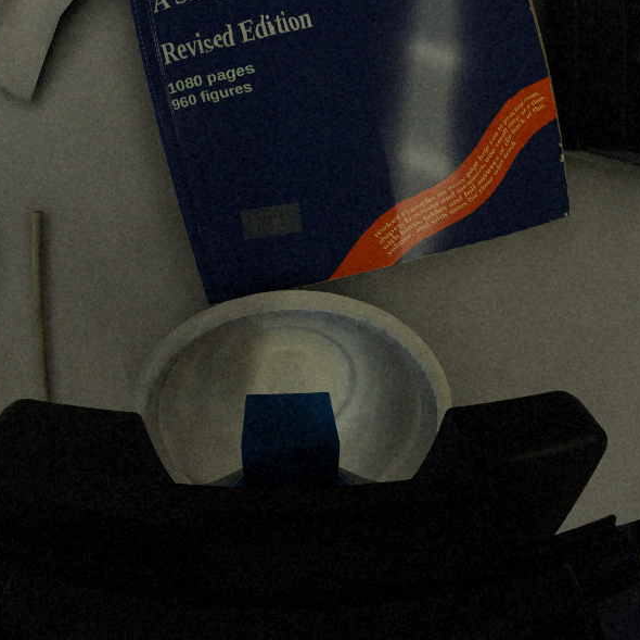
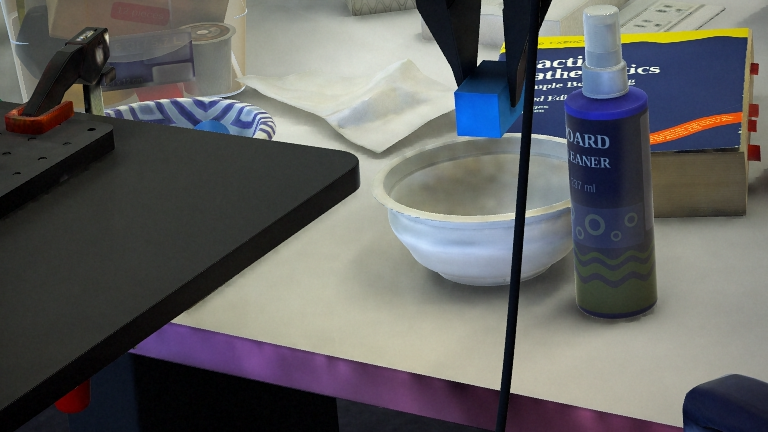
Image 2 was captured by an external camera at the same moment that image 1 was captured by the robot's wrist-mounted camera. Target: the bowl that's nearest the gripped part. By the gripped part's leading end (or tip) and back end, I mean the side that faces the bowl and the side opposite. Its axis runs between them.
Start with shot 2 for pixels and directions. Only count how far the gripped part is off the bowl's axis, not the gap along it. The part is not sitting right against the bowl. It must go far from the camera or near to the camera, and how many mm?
Near to the camera, by 18 mm.
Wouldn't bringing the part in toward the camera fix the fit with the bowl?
Yes
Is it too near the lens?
No
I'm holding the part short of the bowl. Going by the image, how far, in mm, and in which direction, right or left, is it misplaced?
4 mm, right
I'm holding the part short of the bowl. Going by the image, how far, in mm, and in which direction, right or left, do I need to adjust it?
4 mm, left
